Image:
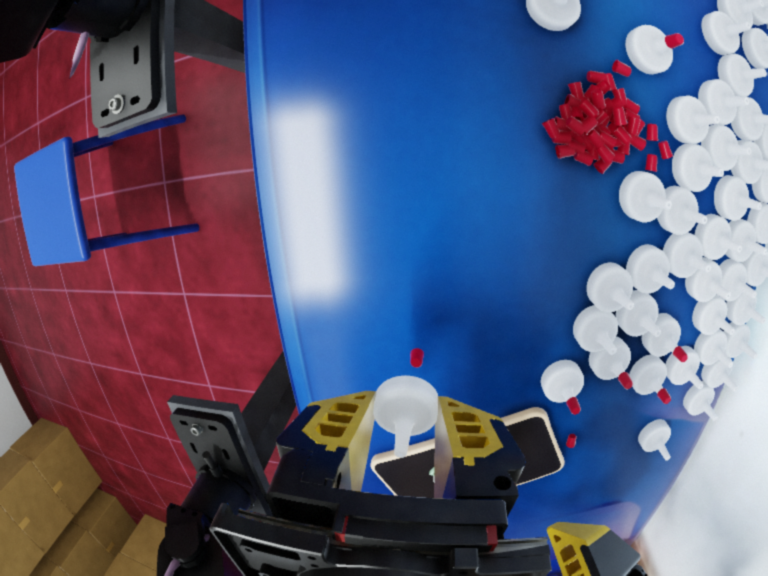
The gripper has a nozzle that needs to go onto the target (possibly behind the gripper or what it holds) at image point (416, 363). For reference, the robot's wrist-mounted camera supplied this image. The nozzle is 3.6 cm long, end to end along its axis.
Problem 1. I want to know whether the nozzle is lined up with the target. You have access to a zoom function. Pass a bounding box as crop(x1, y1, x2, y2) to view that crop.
crop(320, 340, 440, 460)
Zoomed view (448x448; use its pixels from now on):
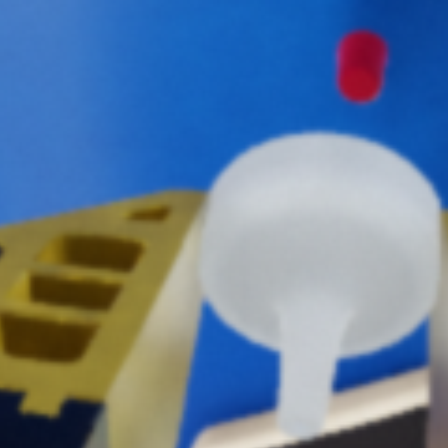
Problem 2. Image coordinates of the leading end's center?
(324, 223)
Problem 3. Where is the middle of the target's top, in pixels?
(359, 87)
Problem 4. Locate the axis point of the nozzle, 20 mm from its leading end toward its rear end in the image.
(312, 330)
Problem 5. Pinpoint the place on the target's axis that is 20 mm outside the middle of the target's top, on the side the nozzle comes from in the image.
(353, 162)
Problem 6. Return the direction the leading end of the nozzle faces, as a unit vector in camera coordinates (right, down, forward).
[0.12, -0.42, 0.90]
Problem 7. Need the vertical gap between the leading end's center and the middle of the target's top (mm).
35.1
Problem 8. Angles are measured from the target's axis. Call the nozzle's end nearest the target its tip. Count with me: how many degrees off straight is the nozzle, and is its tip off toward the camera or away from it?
4 degrees, toward the camera.
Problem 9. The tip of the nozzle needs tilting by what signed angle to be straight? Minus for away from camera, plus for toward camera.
-4°
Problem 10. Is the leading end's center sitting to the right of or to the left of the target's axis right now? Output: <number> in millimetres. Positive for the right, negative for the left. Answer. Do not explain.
-3.1
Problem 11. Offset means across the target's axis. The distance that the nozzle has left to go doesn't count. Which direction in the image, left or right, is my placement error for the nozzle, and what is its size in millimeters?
Left, 3.1 mm
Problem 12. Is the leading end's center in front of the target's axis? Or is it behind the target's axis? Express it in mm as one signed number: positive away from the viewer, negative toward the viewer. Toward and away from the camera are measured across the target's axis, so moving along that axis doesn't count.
-0.3
